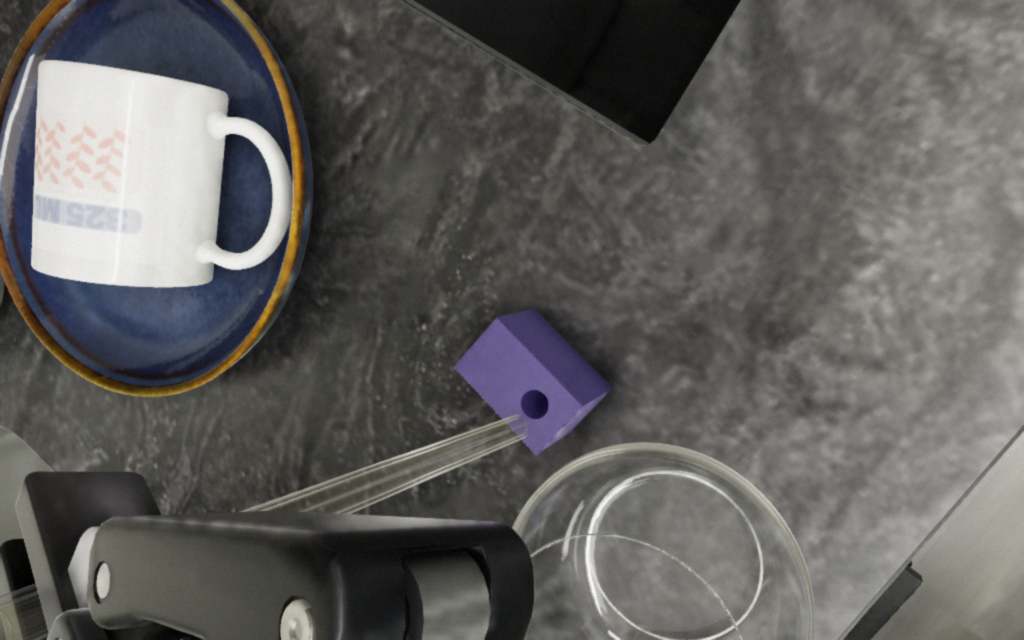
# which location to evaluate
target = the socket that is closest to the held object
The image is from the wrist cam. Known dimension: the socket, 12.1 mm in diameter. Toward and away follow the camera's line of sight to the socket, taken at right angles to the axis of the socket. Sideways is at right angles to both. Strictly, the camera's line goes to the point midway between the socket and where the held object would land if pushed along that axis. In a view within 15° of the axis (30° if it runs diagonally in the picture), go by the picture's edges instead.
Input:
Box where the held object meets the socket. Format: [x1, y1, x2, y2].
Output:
[460, 380, 570, 490]
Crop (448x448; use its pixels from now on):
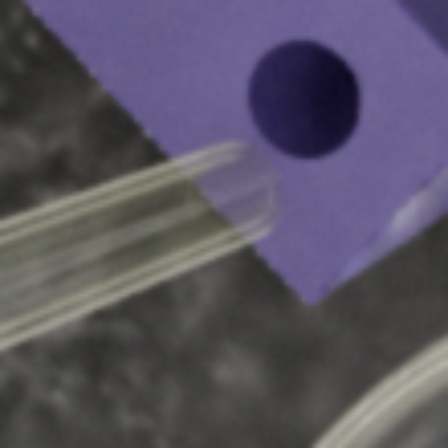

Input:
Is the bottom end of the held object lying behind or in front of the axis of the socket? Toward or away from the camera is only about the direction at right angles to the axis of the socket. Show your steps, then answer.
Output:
Leading end at [235, 192], socket at [303, 99]
Gap along the axis ≈ 8.7 mm
Pushed straight in, it lands at [268, 173]
Its miss has a component of 65.9 px away from the viewer
Scale that way ≈ 9.03 px/mm
Offset = 65.9 / 9.03 = 7.3 mm
Answer: Behind

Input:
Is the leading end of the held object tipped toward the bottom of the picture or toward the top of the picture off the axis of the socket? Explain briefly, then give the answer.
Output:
Leading end at [235, 192]
30 mm back along its center line: [103, 243]
If it were straight, that would be at [108, 262]
The difference has a component of 18.8 px toward the top of the picture
At about 11.2 px/mm, that's 18.8 / 11.2 = 1.7 mm
Its tail end leans asin(1.7 / 30) = 3° that way, so its leading end points toward the bottom of the picture
Answer: Down

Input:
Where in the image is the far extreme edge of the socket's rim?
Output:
[255, 125]

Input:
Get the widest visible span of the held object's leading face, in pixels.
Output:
104

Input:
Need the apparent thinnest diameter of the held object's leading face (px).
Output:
93

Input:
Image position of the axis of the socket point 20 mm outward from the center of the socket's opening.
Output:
[227, 138]

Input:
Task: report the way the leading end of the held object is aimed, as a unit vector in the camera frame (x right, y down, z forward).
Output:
[0.40, -0.03, 0.92]
